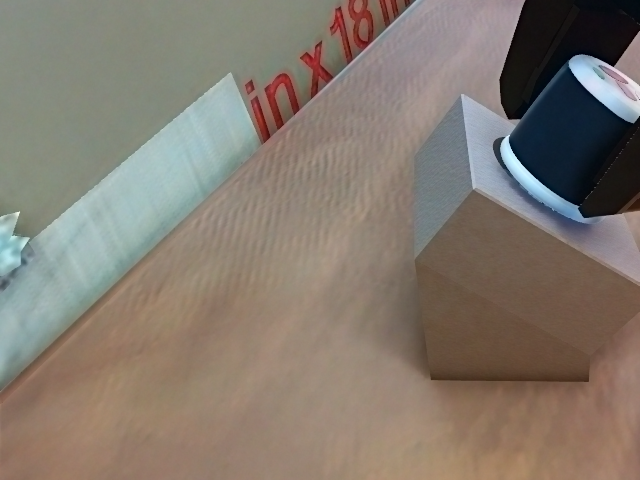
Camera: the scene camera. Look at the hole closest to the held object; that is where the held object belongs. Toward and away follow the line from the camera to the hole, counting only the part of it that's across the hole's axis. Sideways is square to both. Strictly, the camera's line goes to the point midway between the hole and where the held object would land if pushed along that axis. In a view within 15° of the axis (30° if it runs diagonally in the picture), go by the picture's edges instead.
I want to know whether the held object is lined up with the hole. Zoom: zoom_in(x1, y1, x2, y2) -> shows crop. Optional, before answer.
zoom_in(380, 30, 640, 290)
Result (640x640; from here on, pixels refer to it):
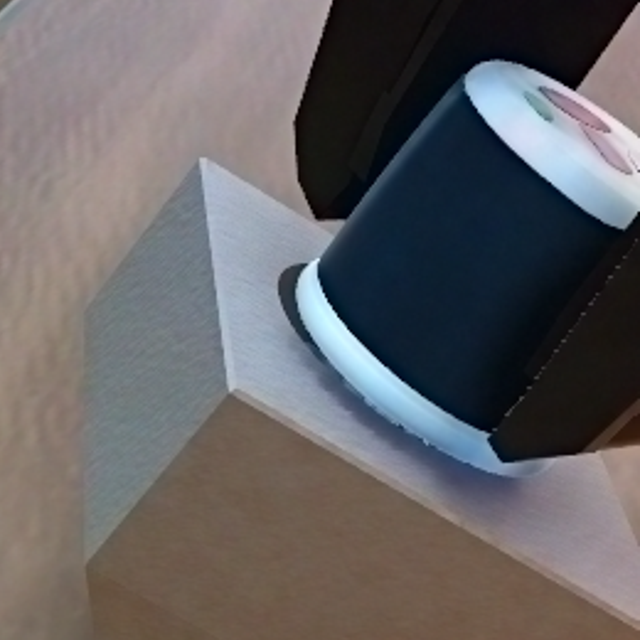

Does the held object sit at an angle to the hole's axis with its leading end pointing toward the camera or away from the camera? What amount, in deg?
0.4° toward

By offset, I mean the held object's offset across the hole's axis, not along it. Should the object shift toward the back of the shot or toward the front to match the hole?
Toward the back

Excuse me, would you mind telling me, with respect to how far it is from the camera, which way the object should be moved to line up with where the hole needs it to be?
Farther from the camera

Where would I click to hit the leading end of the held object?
(415,374)

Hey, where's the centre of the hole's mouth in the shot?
(405,363)

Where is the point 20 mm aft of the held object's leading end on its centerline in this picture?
(546,229)

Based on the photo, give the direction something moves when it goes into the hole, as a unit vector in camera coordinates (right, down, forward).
[-0.50, 0.69, 0.53]

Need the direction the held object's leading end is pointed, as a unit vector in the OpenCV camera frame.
[-0.50, 0.69, 0.52]

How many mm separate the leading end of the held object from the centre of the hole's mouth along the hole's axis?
3 mm

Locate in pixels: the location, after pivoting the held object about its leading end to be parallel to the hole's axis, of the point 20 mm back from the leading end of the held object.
(545,229)

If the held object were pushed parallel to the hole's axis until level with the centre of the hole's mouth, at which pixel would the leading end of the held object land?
(399,392)
